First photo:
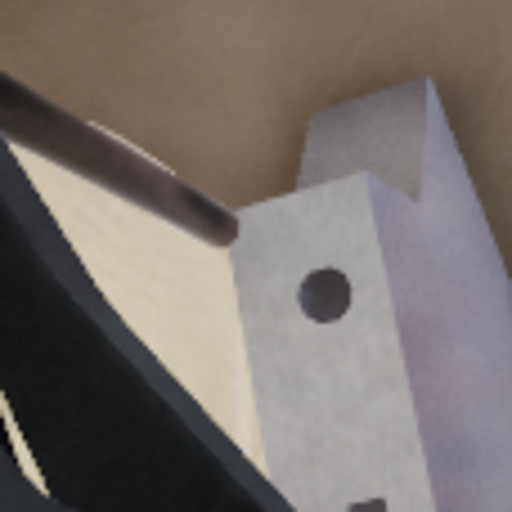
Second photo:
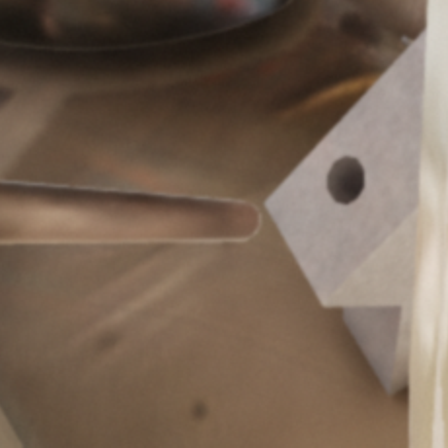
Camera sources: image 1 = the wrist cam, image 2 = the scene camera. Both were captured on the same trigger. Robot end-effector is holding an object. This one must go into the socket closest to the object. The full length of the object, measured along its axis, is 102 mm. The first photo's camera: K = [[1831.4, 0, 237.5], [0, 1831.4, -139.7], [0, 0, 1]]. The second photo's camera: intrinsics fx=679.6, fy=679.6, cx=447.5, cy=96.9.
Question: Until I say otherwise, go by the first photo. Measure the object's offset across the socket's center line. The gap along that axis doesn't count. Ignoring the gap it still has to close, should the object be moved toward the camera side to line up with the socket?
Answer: Yes
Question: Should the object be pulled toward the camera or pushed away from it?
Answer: pulled
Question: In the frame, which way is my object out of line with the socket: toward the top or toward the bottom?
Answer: top
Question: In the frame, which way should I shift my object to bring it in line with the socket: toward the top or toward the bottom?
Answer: bottom
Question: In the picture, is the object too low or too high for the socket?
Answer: It's too high in the picture.
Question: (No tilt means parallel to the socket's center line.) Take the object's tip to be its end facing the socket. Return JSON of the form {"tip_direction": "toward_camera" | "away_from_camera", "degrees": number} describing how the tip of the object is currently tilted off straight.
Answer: {"tip_direction": "toward_camera", "degrees": 5.7}
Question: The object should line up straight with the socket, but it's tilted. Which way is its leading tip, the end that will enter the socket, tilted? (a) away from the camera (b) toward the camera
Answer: b
